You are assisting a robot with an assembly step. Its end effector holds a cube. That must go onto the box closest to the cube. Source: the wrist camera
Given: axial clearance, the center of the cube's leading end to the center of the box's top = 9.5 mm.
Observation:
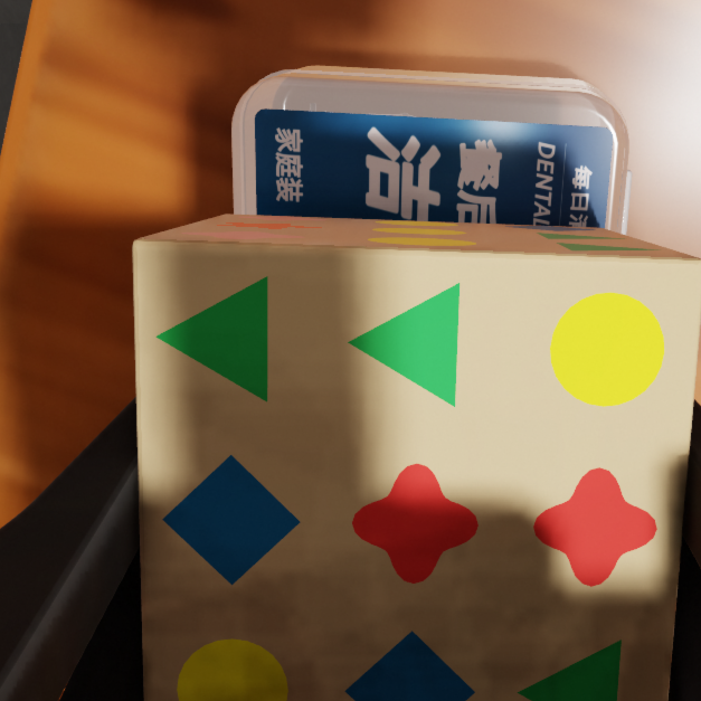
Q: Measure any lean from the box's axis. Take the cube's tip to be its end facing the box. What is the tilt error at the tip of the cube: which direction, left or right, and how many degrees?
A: Left, 4.0°
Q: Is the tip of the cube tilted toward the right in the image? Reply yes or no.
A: no
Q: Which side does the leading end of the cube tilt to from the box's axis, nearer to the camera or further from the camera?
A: further
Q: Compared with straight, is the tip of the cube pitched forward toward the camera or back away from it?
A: The tip is pitched back away from the camera.
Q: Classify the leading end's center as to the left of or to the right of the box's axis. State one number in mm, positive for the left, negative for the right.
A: 0
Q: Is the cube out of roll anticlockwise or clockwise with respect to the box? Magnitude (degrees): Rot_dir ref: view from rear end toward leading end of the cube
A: 0.4 degrees anticlockwise
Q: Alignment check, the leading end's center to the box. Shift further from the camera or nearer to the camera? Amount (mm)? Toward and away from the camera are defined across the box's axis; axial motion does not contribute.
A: 1 mm nearer
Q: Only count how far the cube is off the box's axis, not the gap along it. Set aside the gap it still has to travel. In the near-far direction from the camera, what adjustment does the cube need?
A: Move it nearer the camera.
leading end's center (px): (410, 407)
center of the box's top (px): (419, 380)
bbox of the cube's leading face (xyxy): [222, 213, 604, 583]
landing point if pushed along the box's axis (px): (416, 386)
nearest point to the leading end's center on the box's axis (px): (413, 401)
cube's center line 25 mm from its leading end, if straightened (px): (390, 475)
